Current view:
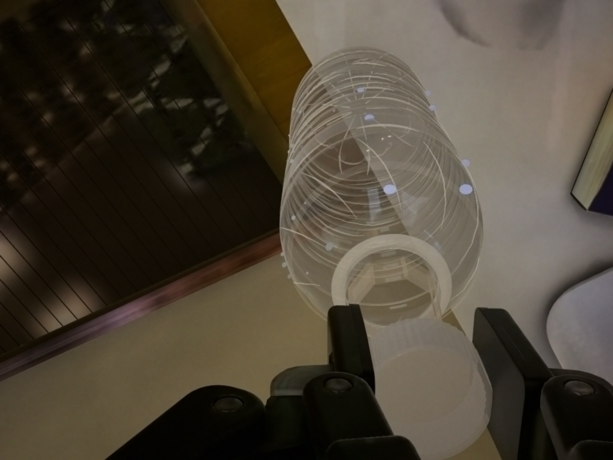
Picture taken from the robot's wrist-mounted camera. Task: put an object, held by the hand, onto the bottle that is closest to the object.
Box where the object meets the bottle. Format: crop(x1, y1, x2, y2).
crop(310, 200, 570, 460)
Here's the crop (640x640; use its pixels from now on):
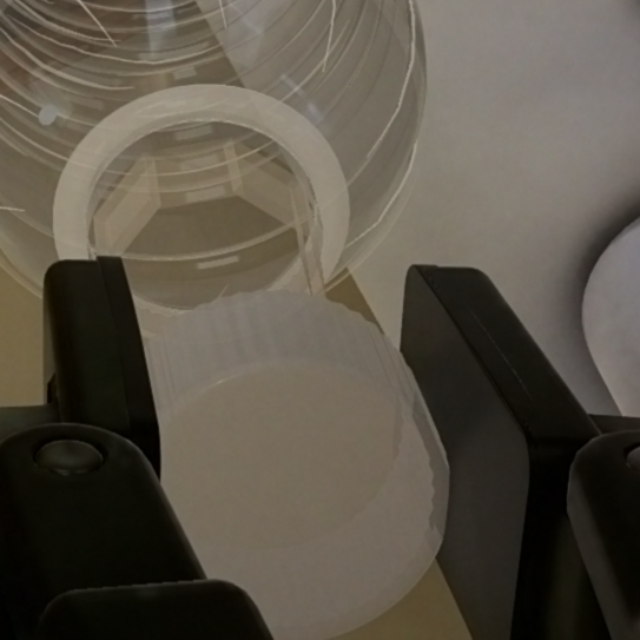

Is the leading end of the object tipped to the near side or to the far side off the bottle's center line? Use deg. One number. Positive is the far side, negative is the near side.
7

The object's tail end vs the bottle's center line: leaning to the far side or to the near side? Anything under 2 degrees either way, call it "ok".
near side

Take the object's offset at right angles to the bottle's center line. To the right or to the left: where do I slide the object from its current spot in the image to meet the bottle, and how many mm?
To the left, 2.3 mm

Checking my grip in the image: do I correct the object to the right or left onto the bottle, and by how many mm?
Left, 2.3 mm

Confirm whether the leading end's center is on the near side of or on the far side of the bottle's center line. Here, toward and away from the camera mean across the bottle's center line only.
far side

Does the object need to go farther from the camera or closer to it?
Closer to the camera, by 4.6 mm.

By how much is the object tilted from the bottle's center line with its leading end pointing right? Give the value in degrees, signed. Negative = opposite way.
-2

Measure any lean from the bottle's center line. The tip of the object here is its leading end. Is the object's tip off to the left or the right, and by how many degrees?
The left, 2°

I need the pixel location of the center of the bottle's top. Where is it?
[212, 284]

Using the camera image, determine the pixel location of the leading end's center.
[264, 430]

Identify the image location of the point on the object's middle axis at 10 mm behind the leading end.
[281, 488]

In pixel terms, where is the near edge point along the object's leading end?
[237, 291]

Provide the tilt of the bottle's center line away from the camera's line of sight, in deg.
33

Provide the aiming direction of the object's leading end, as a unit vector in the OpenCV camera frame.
[0.00, -0.31, 0.95]

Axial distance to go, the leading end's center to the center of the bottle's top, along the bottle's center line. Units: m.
0.0189 m

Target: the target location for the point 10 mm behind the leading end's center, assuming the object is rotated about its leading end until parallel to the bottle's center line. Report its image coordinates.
[279, 500]

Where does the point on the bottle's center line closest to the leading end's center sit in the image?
[232, 394]

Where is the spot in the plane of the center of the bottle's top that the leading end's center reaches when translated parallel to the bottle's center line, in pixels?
[241, 317]

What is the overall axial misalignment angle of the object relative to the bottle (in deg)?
8
